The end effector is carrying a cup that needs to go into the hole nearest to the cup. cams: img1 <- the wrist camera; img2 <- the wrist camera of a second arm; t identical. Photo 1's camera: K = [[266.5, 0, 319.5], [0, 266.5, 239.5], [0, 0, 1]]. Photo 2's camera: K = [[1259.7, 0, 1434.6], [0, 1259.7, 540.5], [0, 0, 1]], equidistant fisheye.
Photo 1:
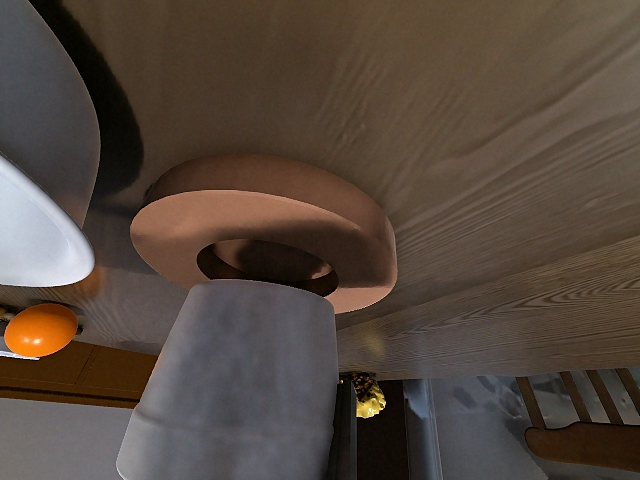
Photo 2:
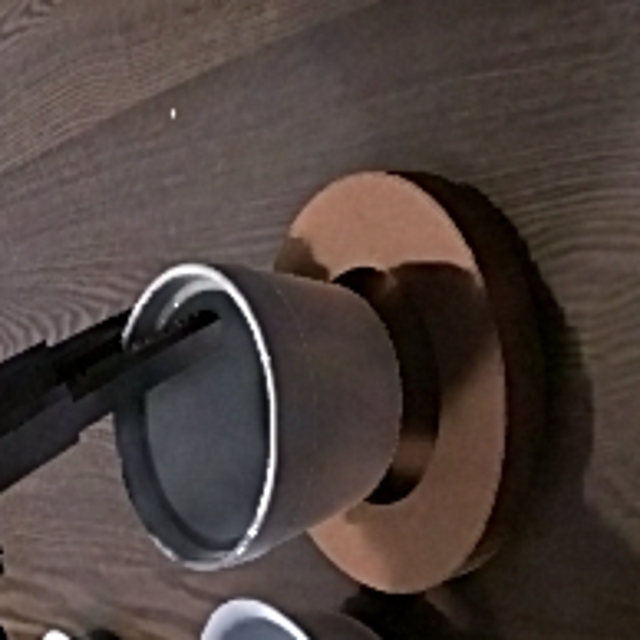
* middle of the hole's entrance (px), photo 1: (269, 277)
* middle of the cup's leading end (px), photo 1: (265, 297)
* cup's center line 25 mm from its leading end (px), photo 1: (256, 349)
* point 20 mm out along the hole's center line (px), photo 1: (261, 312)
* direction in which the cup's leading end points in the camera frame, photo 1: [0.10, -0.91, 0.41]
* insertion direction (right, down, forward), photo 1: [0.09, -0.84, 0.54]
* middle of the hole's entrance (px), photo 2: (366, 387)
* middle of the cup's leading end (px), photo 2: (331, 397)
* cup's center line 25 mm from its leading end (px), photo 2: (280, 404)
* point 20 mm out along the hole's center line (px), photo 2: (323, 397)
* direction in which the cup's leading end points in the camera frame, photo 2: [-0.09, -0.18, 0.98]
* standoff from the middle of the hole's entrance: 13.3 mm
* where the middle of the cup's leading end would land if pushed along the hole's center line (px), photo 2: (359, 390)
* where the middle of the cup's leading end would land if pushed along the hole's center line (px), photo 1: (270, 274)
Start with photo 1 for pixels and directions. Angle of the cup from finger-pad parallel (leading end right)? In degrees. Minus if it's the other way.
6
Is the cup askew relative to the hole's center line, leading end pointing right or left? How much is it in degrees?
1 degree left
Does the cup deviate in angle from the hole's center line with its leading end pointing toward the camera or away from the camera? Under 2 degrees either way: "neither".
toward
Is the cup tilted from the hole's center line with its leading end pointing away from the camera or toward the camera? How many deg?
8 degrees toward
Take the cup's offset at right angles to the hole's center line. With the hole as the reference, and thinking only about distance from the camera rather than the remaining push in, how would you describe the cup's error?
Closer to the camera than the target
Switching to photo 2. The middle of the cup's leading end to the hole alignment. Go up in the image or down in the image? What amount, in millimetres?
0.6 mm up
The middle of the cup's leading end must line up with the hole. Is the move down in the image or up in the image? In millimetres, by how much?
0.6 mm up
